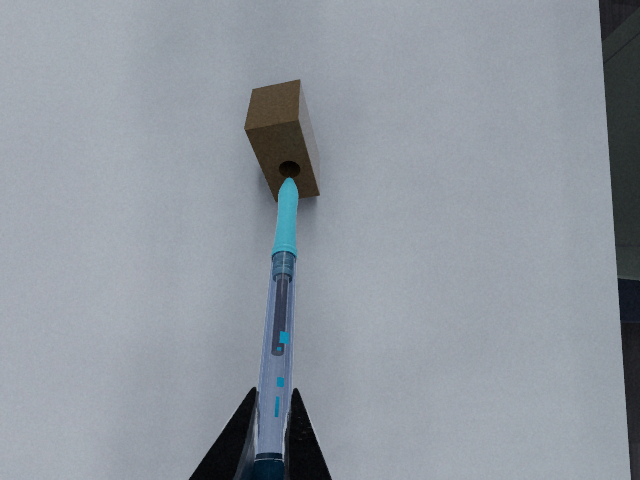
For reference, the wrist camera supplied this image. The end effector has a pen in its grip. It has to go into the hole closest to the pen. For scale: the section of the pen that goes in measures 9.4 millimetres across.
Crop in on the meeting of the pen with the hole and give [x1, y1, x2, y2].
[240, 120, 340, 220]
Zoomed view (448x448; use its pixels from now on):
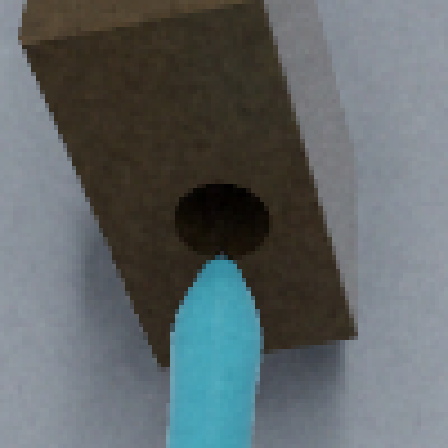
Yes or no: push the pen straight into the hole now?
No. Swing the pen's tail end 4° away from the camera, pivoting on its leading end. Shift the pen 1.9 mm away from the camera. Then slide it straight in.
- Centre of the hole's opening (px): [222, 221]
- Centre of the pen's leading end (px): [223, 245]
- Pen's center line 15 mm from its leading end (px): [217, 331]
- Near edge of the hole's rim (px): [224, 182]
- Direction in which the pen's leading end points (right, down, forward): [-0.02, -0.73, 0.68]
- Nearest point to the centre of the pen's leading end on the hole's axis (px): [219, 258]
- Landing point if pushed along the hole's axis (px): [225, 208]
